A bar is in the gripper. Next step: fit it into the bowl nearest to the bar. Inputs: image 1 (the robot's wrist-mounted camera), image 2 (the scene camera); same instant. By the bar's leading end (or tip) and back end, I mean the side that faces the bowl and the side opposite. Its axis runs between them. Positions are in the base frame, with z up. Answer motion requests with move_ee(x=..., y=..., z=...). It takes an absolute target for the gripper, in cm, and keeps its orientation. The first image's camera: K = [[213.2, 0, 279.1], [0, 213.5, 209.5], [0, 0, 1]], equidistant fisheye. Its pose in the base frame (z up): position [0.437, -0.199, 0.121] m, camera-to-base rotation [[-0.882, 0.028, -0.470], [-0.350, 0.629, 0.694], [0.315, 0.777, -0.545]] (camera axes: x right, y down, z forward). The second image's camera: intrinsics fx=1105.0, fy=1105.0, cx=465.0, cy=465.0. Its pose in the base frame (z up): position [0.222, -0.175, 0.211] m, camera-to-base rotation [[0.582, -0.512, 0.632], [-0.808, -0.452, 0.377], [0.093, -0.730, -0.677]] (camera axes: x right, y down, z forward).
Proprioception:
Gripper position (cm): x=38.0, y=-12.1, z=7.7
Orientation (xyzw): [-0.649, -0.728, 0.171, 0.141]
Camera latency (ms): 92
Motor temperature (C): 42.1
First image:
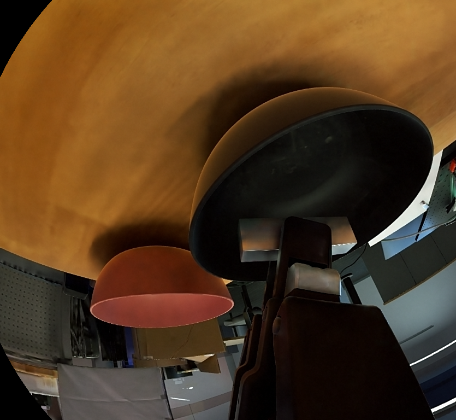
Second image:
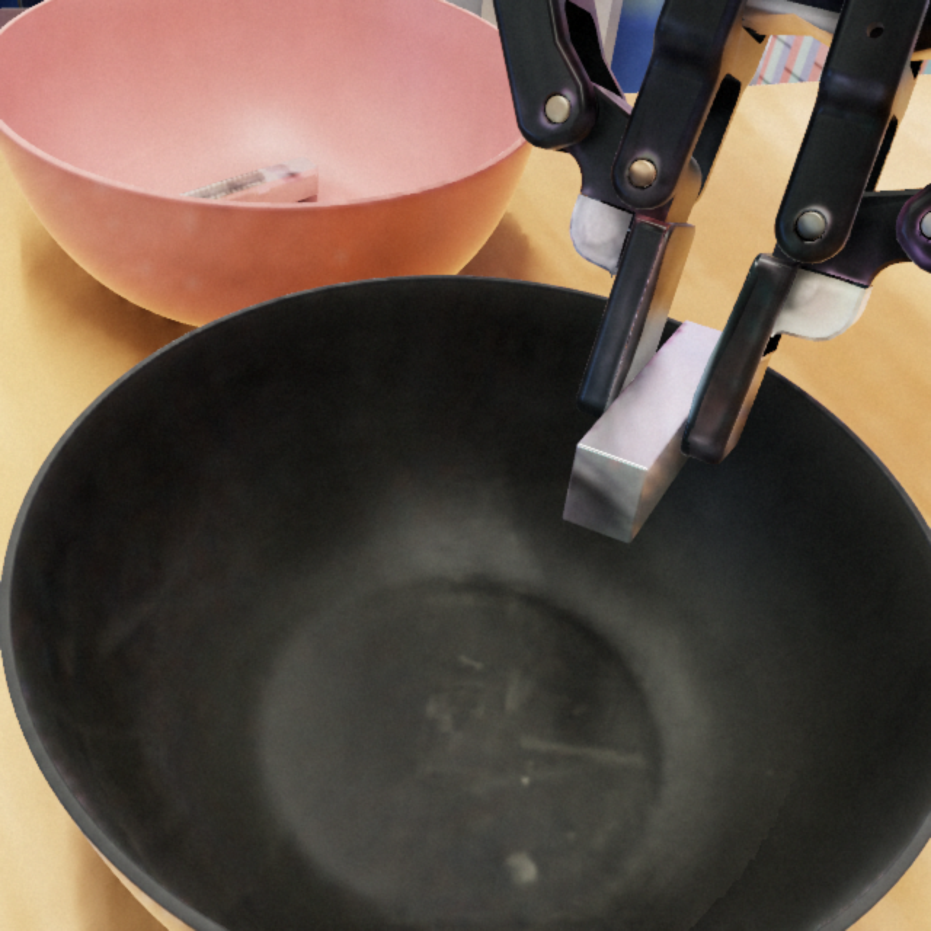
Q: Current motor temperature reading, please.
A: 42.1 C
